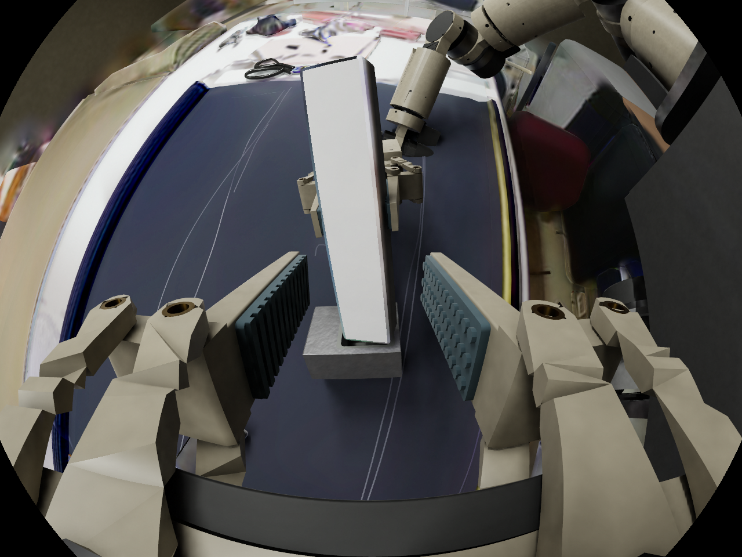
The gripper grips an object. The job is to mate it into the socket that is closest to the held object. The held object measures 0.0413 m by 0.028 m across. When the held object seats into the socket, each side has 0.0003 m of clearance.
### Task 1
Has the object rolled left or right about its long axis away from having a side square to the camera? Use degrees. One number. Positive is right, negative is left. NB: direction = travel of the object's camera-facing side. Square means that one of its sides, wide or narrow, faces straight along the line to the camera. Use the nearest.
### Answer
-20
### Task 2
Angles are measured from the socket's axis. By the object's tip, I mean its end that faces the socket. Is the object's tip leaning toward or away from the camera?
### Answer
It's leaning toward the camera.
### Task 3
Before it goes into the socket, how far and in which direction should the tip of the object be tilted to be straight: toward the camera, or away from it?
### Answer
5° away from the camera
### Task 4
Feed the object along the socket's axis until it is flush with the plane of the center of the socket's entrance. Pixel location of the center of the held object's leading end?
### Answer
(371, 336)
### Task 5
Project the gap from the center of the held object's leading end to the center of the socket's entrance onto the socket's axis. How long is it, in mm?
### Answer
4.2 mm
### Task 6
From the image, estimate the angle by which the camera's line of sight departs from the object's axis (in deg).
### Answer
50
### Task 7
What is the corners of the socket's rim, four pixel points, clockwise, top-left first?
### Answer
(343, 323), (389, 321), (390, 344), (340, 346)
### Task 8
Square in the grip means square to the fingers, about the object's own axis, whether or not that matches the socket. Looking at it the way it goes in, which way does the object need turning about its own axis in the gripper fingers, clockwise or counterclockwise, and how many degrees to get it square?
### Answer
12° counterclockwise
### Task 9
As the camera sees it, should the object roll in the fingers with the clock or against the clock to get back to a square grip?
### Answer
against the clock
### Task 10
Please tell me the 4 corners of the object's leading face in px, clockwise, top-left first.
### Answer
(353, 321), (396, 324), (390, 345), (344, 340)
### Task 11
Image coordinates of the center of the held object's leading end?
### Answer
(371, 332)
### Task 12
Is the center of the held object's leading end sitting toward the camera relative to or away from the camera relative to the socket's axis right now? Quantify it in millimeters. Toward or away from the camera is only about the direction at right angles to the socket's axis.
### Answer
4.0 mm toward
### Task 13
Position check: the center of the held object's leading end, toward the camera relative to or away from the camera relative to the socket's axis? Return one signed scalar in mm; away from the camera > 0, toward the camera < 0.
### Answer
-4.0
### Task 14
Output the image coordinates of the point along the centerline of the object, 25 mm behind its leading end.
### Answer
(367, 308)
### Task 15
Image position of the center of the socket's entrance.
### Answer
(365, 333)
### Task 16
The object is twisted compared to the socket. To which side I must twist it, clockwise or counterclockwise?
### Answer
Counterclockwise
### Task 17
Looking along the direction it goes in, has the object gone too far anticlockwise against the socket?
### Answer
No
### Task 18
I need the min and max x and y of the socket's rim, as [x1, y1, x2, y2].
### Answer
[340, 321, 390, 346]
